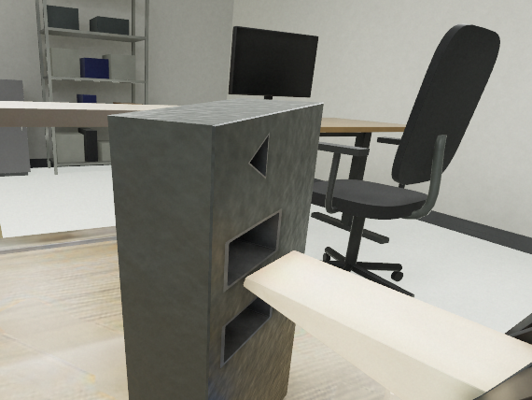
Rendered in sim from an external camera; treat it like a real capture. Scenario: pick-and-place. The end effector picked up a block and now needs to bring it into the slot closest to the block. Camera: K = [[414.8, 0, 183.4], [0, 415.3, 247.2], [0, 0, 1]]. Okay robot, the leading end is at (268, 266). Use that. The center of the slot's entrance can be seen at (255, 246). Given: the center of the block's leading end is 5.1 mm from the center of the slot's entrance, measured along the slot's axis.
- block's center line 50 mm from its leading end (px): (425, 350)
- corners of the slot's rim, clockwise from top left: (229, 242), (279, 211), (275, 250), (227, 287)
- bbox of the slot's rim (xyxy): [227, 211, 279, 287]
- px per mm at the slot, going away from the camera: 1.2
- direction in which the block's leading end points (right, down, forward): [-0.71, -0.41, 0.57]
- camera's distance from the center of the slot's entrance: 13.9 cm
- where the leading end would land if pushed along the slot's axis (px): (255, 262)
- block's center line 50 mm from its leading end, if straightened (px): (440, 316)

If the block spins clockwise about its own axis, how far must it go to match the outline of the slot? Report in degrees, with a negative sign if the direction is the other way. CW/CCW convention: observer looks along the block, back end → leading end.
-1

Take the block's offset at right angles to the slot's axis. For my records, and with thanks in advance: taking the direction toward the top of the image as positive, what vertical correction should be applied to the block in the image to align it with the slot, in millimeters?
+4.9 mm

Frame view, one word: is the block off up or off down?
down

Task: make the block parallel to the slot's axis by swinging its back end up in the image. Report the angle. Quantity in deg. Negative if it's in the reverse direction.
11

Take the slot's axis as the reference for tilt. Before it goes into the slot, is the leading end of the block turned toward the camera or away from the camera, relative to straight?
away

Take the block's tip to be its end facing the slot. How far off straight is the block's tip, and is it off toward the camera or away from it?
3°, away from the camera

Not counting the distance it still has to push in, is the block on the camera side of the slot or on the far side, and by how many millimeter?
On the far side, 3.4 mm.

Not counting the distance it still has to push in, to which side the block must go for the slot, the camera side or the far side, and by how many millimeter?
To the camera side, 3.4 mm.

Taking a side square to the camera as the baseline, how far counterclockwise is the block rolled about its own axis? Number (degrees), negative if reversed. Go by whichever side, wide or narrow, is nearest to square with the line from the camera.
32
